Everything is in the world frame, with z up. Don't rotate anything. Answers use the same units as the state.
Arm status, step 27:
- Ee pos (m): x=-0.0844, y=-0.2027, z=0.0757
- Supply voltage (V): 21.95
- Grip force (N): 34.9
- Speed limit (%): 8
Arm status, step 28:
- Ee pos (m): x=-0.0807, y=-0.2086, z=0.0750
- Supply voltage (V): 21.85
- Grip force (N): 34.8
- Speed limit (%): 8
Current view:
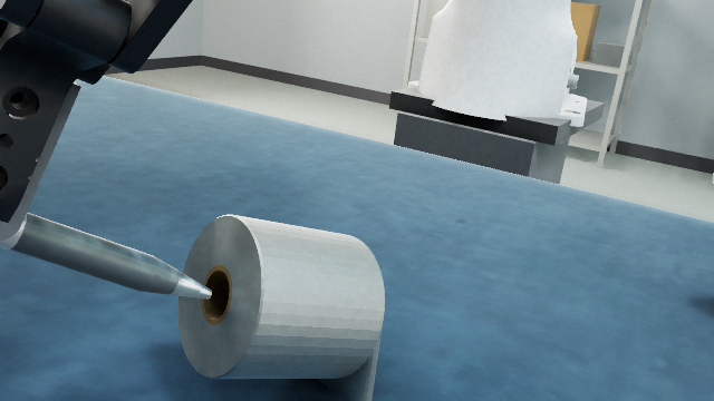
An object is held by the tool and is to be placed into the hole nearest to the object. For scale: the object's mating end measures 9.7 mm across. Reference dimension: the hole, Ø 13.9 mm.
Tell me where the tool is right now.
x=-0.0807, y=-0.2086, z=0.0750
